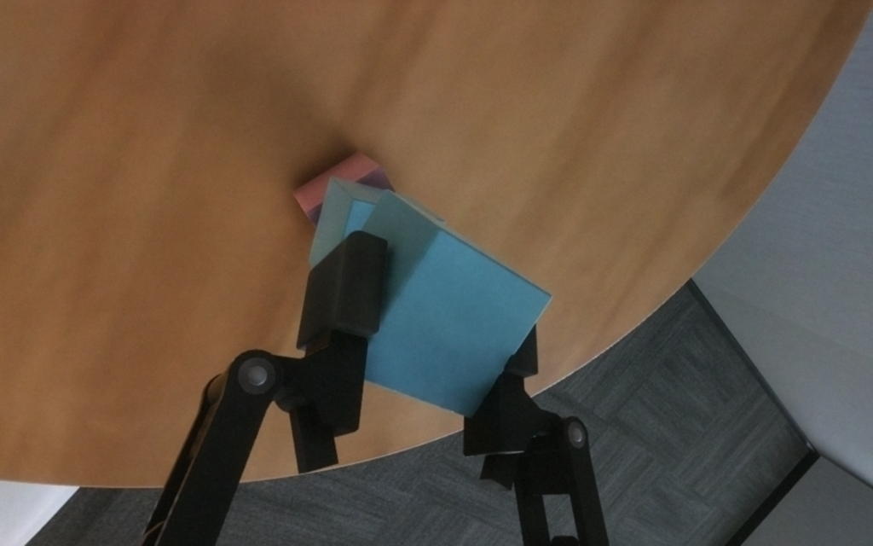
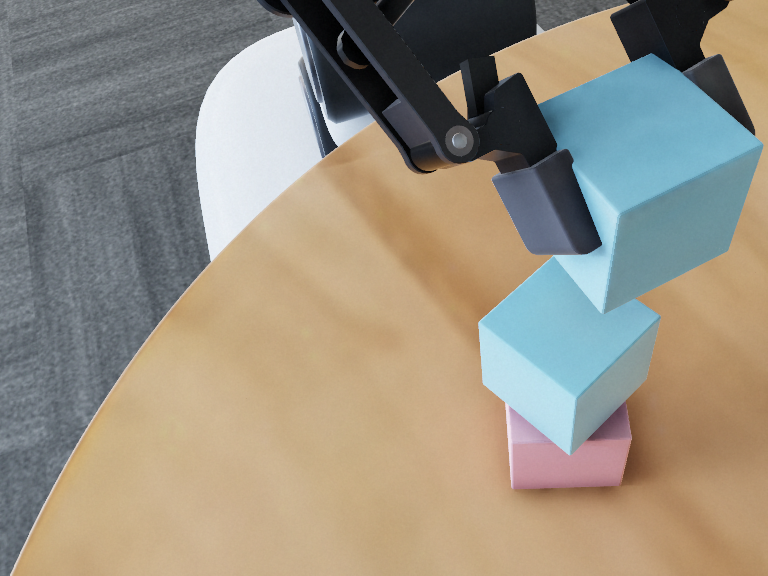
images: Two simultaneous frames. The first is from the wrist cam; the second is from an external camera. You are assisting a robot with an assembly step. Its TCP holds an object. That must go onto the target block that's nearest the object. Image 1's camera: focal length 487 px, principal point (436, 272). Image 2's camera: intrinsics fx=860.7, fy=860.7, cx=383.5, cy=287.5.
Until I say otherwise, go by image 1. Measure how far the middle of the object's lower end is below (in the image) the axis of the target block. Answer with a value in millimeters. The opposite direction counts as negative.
-8

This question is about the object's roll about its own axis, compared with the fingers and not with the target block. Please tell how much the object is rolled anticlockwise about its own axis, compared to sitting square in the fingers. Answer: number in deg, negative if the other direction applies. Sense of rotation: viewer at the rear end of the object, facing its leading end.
-8.0

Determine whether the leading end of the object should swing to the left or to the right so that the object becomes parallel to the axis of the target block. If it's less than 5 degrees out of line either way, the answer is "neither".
neither

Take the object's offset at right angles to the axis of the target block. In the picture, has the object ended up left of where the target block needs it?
Yes

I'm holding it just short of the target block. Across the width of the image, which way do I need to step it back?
To the right.

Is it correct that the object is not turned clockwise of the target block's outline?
No

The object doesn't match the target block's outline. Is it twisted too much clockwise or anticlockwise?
clockwise

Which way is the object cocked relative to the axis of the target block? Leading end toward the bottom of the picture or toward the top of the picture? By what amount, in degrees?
0.7 degrees down
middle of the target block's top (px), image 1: (387, 258)
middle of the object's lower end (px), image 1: (403, 273)
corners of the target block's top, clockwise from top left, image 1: (352, 197), (447, 220), (417, 309), (325, 297)
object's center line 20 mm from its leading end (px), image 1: (436, 310)
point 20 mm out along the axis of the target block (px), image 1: (410, 284)
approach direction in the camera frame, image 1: [-0.39, -0.37, 0.84]
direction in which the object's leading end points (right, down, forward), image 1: [-0.38, -0.36, 0.85]
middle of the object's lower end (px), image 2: (620, 233)
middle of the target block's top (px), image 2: (568, 318)
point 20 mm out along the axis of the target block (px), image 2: (572, 267)
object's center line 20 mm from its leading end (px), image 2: (632, 165)
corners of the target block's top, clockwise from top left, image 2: (476, 322), (561, 246), (663, 315), (576, 400)
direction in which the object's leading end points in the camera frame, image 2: [0.11, 0.58, 0.81]
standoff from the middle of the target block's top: 30 mm
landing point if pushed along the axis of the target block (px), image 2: (609, 312)
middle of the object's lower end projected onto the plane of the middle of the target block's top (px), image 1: (369, 235)
